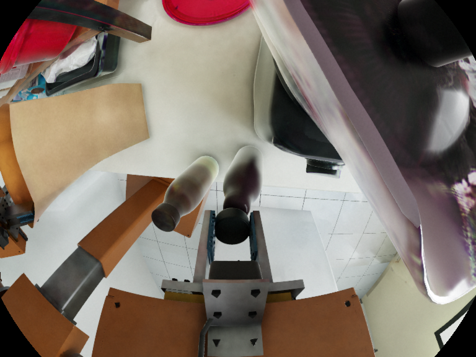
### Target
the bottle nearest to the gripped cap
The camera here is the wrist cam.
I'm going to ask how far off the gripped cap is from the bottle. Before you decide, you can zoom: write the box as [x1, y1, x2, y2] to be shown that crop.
[200, 170, 300, 270]
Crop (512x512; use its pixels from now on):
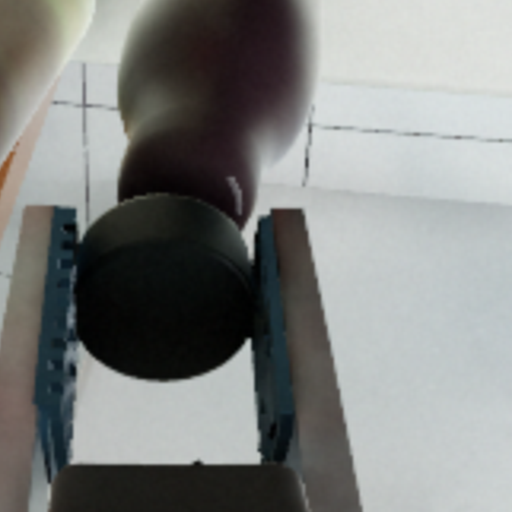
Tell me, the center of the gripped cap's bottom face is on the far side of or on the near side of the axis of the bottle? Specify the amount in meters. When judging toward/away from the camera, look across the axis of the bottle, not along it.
Far side, 0.0068 m
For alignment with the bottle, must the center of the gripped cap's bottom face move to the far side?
No
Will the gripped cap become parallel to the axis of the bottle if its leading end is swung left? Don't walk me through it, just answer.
No
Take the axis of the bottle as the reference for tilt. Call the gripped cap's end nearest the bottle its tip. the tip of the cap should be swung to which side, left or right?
right
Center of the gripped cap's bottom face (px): [162, 266]
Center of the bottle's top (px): [181, 212]
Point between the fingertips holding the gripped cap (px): [163, 255]
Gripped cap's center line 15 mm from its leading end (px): [163, 317]
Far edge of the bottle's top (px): [168, 256]
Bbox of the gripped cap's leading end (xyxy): [75, 193, 249, 331]
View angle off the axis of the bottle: 34 degrees
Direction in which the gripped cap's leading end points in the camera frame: [-0.04, -0.38, 0.92]
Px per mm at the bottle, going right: 5.4
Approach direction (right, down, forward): [0.13, -0.39, 0.91]
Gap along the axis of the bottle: 0.0085 m
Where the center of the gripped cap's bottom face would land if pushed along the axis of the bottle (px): [170, 239]
